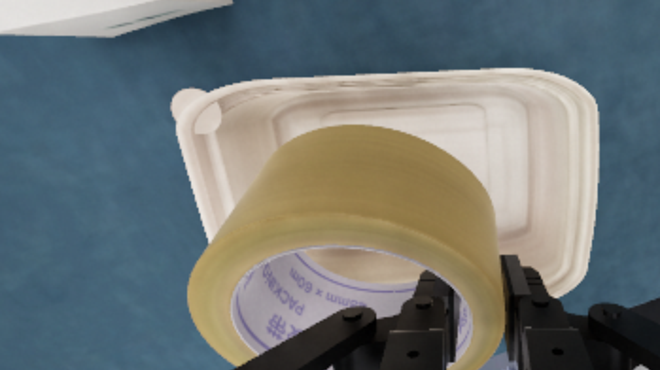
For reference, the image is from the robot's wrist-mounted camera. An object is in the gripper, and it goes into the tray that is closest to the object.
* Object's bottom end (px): (378, 226)
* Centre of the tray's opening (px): (410, 212)
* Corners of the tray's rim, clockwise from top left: (173, 90), (596, 69), (579, 300), (250, 335)
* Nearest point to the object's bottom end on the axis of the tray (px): (408, 232)
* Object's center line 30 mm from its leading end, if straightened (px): (369, 265)
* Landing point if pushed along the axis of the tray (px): (383, 207)

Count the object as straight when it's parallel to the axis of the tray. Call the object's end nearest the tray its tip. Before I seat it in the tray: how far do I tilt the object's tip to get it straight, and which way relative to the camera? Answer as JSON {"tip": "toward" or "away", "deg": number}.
{"tip": "away", "deg": 15}

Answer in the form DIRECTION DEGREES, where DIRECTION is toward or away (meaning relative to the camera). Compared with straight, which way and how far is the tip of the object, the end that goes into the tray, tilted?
toward 15
